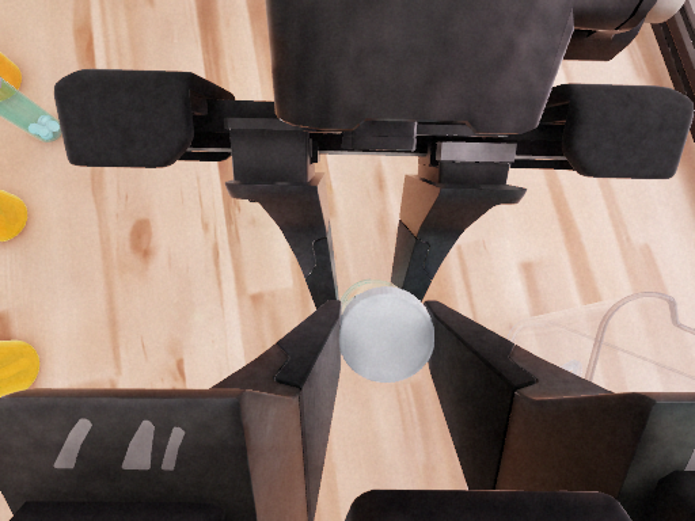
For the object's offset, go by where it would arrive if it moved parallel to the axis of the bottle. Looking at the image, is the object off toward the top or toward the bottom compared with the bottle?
It's off toward the bottom of the image.
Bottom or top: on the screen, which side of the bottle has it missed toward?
bottom
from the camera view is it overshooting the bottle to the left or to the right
to the right
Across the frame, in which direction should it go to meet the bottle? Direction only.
left
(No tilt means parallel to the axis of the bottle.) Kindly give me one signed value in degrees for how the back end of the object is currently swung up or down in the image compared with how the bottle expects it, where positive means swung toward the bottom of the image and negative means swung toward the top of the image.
+22.0°
